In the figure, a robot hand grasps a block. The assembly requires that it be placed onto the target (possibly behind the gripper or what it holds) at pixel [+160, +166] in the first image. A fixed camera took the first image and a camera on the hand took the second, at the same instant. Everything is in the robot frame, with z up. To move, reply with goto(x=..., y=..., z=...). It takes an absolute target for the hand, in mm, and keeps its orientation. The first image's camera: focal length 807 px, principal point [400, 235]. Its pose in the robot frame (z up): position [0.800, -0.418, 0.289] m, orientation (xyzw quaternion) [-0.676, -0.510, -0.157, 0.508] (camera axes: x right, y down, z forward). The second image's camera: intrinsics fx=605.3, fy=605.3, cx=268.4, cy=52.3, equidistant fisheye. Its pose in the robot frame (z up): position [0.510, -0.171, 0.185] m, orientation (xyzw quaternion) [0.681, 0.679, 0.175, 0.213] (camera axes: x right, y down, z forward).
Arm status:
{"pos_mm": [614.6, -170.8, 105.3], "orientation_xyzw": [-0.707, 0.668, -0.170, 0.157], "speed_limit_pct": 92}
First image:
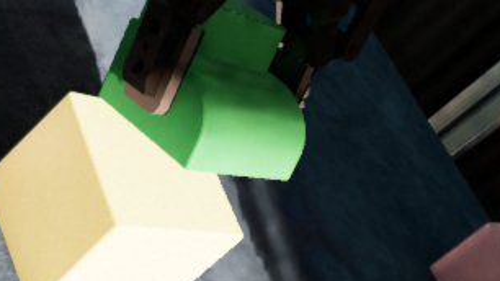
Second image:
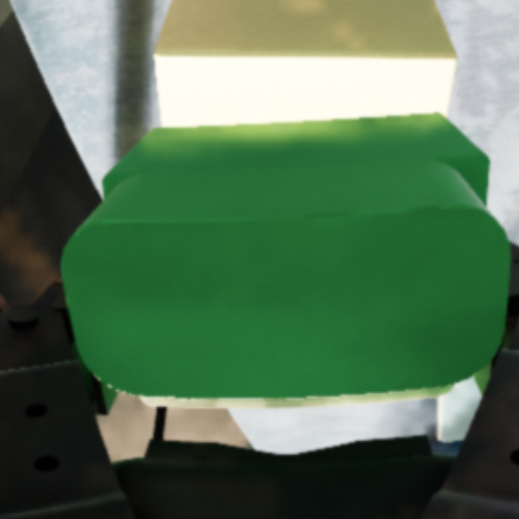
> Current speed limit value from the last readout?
92%

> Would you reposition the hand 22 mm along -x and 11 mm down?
goto(x=592.6, y=-170.8, z=94.3)

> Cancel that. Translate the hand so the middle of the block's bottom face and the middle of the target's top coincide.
goto(x=611.6, y=-170.5, z=80.8)
